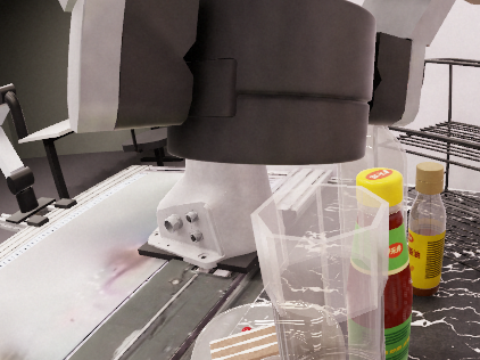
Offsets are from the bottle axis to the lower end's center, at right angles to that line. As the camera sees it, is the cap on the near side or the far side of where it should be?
the near side
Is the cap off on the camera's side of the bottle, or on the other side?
the camera's side
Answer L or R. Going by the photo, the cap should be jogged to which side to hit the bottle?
R
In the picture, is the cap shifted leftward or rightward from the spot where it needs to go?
It's shifted leftward.
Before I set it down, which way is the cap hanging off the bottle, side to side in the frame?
Left
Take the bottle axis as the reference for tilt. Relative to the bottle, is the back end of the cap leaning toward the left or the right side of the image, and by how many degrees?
Toward the right side, 9 degrees
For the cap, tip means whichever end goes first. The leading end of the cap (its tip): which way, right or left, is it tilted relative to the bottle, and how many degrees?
Left, 9°
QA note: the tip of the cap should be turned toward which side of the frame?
Right
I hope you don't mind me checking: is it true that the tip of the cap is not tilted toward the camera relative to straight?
No
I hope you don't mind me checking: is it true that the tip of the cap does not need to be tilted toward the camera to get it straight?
Yes
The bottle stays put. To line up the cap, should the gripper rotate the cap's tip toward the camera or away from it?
Rotate the tip 9° away from the camera.
